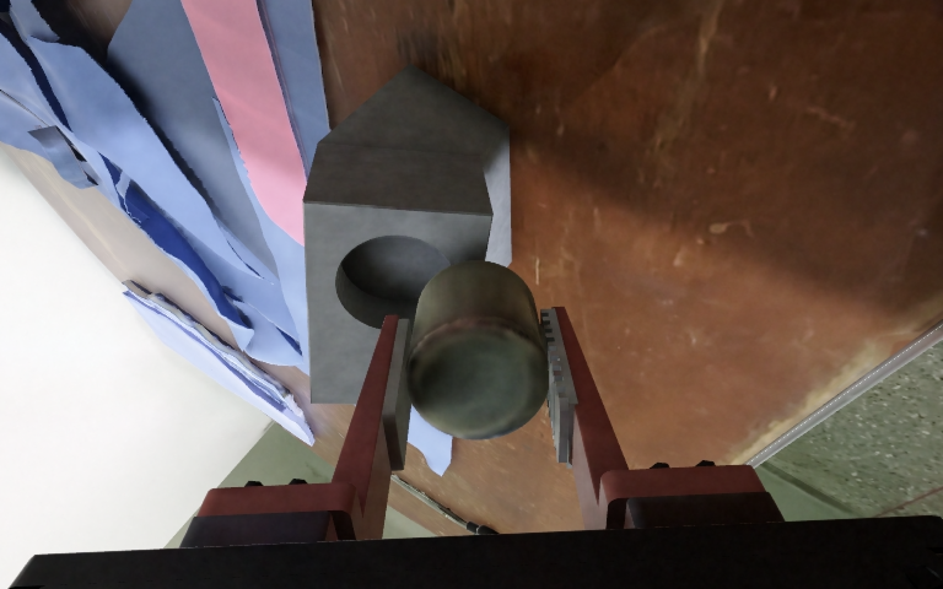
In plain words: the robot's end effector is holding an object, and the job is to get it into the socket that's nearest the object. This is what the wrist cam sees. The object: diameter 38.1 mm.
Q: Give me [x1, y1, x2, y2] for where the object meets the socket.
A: [320, 170, 720, 570]
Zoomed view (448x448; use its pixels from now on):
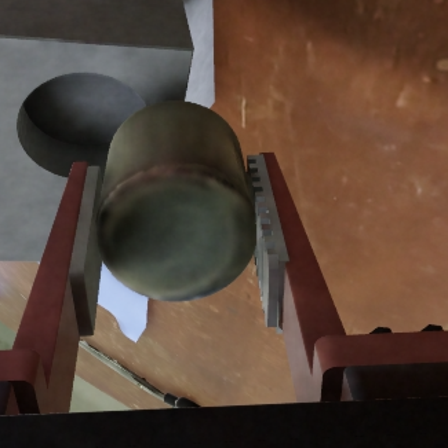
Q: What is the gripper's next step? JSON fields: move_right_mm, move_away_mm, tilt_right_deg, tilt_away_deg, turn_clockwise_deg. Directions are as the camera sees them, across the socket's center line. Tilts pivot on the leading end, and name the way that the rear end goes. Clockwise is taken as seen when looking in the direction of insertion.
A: {"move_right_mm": -25.2, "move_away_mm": -6.4, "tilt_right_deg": 5, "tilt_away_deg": 13, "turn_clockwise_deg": 0}
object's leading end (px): [175, 160]
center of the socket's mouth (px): [84, 129]
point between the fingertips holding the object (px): [175, 189]
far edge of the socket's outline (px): [91, 179]
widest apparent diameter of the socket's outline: 135 px
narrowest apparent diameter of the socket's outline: 107 px
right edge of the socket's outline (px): [151, 124]
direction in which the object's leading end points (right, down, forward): [0.00, -0.42, 0.91]
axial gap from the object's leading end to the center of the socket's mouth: 9.5 mm
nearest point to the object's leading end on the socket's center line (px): [84, 149]
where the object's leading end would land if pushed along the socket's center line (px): [171, 140]
